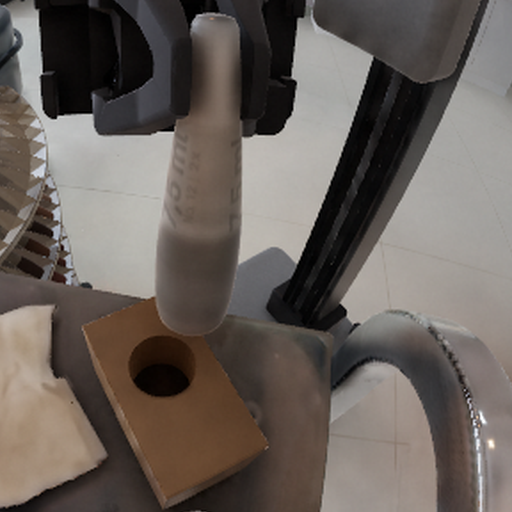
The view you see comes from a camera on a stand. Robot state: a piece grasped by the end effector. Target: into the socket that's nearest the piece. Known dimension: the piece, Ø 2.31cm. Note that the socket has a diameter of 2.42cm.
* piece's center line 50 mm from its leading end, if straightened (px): [207, 193]
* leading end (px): [191, 311]
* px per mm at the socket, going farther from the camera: 2.6
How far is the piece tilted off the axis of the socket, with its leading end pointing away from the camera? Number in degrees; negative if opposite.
-7
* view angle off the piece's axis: 38°
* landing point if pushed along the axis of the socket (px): [186, 344]
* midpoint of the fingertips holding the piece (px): [222, 80]
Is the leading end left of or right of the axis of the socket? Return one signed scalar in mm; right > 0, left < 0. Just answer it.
+8
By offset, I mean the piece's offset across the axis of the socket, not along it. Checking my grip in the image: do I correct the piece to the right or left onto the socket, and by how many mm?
Left, 8 mm
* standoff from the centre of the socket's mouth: 23 mm
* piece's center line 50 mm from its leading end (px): [205, 178]
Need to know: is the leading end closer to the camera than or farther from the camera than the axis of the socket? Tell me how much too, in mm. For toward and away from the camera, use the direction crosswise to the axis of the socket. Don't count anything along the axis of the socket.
farther, 9 mm
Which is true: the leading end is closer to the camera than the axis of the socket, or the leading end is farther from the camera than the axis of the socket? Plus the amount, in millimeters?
farther, 9 mm
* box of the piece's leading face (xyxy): [158, 287, 223, 339]
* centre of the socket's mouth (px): [162, 365]
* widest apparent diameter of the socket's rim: 68 px
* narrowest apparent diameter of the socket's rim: 61 px
